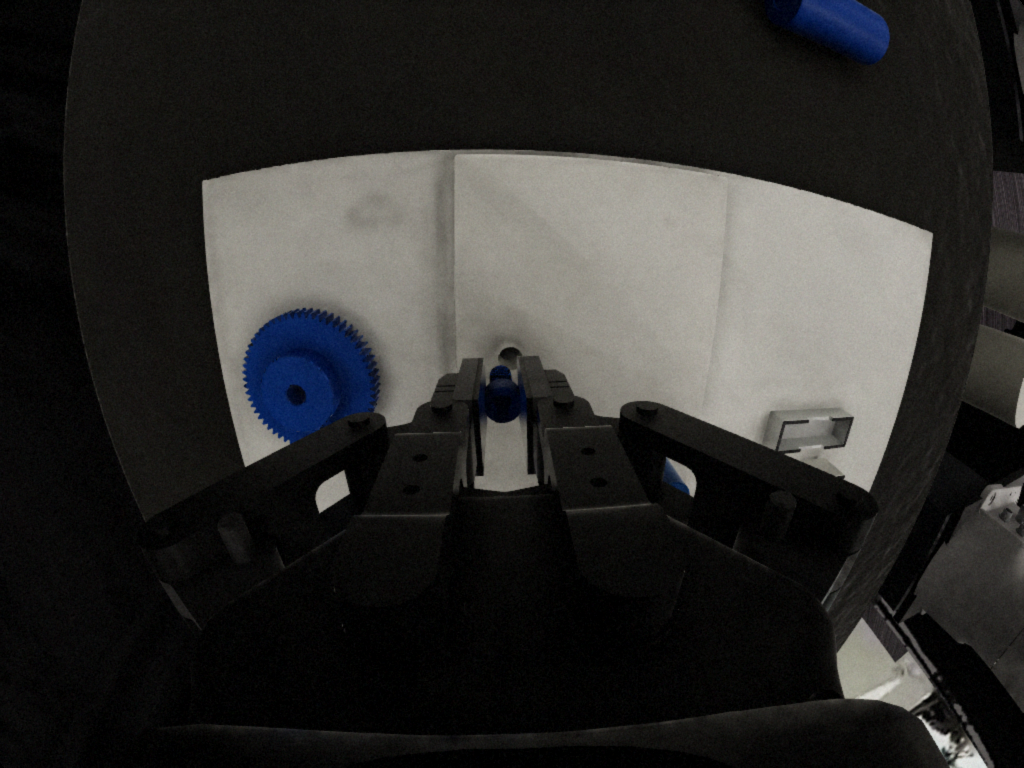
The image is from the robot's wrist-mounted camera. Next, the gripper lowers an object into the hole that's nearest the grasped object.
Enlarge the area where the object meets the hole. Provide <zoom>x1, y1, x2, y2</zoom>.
<zoom>460, 320, 560, 420</zoom>
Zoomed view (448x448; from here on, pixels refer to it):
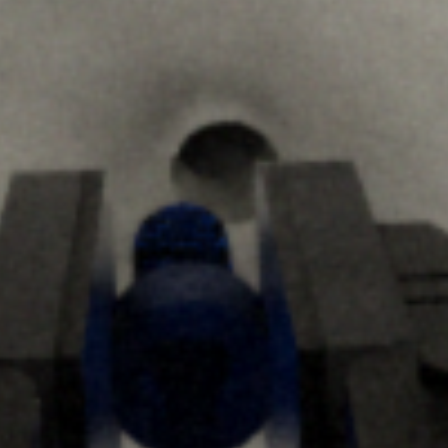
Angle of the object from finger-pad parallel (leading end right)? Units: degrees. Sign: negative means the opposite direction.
-1
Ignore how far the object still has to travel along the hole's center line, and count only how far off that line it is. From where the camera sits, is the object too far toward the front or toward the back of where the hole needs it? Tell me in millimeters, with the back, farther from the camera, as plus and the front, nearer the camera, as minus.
+3 mm
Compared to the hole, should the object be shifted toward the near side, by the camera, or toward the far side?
Toward the near side, 3 mm.
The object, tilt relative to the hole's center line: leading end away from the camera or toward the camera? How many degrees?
toward, 1°
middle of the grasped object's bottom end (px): (181, 247)
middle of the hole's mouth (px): (225, 175)
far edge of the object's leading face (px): (187, 292)
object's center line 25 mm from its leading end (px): (191, 375)
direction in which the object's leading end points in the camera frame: [-0.05, -0.37, 0.93]
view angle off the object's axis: 21°
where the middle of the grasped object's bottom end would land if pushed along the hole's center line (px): (178, 215)
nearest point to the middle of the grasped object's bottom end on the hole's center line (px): (230, 205)
